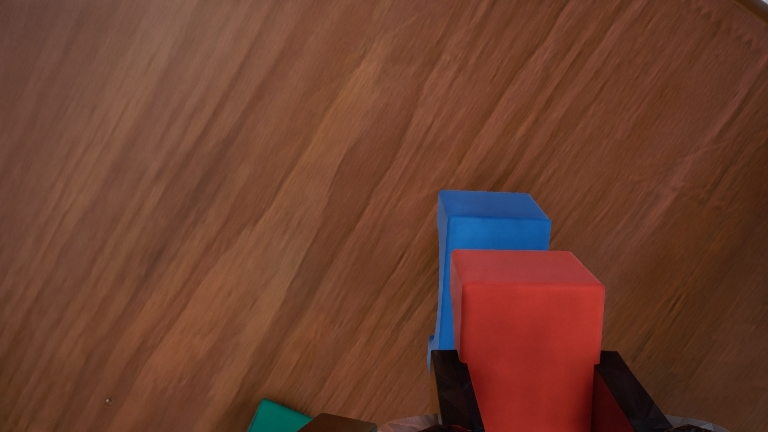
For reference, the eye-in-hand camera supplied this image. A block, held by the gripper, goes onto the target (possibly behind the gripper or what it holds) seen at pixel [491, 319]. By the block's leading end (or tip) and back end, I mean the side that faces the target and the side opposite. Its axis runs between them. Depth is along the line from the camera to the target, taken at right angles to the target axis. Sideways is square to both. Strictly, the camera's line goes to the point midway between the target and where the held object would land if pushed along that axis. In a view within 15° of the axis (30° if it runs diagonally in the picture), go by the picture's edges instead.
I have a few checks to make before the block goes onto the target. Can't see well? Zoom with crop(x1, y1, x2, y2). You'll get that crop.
crop(340, 92, 680, 432)
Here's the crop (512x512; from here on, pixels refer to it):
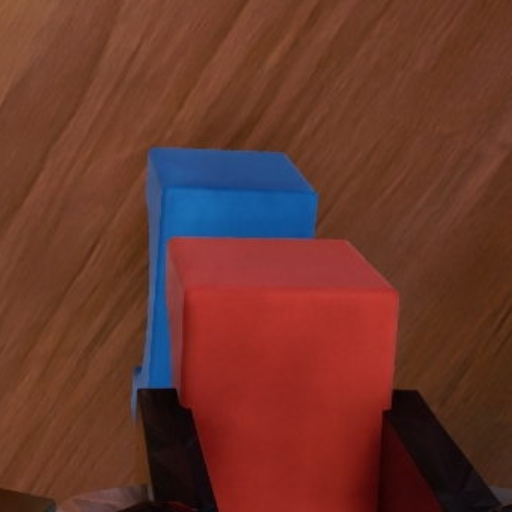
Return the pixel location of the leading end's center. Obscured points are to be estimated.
(249, 411)
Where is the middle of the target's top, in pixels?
(228, 342)
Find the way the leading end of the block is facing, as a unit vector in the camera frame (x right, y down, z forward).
[0.01, -0.20, 0.98]
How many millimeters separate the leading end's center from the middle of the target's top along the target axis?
26 mm
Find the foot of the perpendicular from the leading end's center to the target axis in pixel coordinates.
(253, 409)
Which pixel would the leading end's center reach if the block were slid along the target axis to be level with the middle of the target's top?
(224, 344)
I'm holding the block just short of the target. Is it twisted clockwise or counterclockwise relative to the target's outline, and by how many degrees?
Counterclockwise, 2 degrees.
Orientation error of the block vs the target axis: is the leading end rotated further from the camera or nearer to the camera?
Further
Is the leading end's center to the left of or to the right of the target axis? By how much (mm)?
Left, 1 mm
